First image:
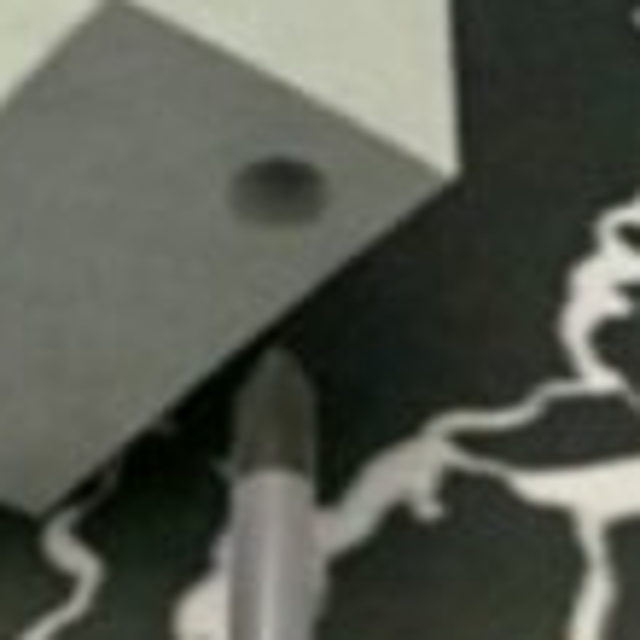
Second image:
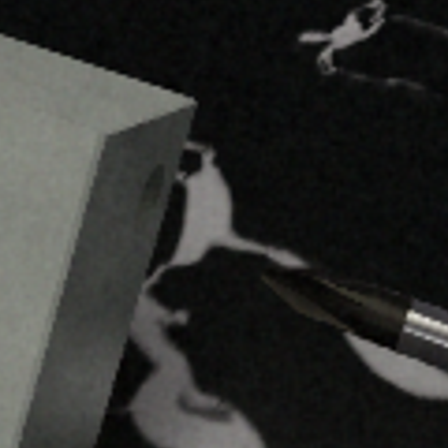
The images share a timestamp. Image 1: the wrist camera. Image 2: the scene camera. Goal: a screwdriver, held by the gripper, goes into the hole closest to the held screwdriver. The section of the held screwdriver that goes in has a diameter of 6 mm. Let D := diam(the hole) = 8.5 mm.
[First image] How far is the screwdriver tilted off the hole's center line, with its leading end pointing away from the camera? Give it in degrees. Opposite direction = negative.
0
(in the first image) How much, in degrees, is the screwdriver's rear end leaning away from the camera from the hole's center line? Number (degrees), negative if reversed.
0
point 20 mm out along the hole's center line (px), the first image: [277, 360]
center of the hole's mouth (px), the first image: [278, 194]
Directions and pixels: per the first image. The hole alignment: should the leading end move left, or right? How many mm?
0 mm
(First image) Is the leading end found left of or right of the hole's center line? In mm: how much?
0 mm
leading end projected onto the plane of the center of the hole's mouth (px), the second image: [147, 230]
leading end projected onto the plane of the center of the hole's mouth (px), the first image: [277, 238]
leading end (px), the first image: [276, 351]
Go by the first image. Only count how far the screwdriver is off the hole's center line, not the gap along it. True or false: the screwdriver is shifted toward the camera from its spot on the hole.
False
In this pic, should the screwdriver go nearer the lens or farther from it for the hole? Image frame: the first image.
Nearer
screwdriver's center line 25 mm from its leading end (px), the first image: [271, 583]
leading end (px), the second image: [264, 272]
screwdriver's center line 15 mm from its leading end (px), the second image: [396, 322]
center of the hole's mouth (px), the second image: [149, 199]
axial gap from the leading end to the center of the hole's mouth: 14 mm
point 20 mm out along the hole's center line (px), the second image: [324, 262]
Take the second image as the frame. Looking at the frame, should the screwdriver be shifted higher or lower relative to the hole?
Higher
